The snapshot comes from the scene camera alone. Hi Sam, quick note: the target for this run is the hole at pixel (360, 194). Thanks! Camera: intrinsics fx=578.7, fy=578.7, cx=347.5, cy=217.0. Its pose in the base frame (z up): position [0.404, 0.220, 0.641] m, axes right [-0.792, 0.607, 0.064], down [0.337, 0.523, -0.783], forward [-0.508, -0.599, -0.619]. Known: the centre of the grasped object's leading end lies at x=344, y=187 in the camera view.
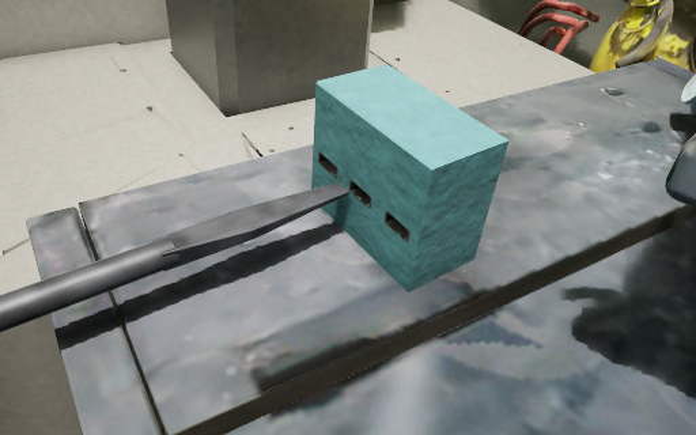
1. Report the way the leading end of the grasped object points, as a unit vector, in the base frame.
[-1.00, 0.02, 0.00]
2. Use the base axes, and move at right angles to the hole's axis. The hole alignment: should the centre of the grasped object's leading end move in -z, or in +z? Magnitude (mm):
+z, 1.6 mm
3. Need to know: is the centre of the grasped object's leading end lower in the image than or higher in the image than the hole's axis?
higher
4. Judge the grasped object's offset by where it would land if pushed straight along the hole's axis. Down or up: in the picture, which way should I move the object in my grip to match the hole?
down
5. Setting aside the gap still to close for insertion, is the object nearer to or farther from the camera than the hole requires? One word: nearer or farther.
farther
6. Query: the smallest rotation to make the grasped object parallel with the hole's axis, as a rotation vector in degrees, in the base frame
[0, 0, 0]
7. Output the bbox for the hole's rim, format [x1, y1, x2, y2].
[350, 180, 370, 207]
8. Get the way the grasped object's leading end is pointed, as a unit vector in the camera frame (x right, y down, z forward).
[0.81, -0.32, 0.50]
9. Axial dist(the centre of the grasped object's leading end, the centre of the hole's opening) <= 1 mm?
yes
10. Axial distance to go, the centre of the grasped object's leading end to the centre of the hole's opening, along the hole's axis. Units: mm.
0.7 mm
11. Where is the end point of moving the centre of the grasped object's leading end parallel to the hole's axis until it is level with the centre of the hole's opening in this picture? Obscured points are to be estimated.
x=346, y=187
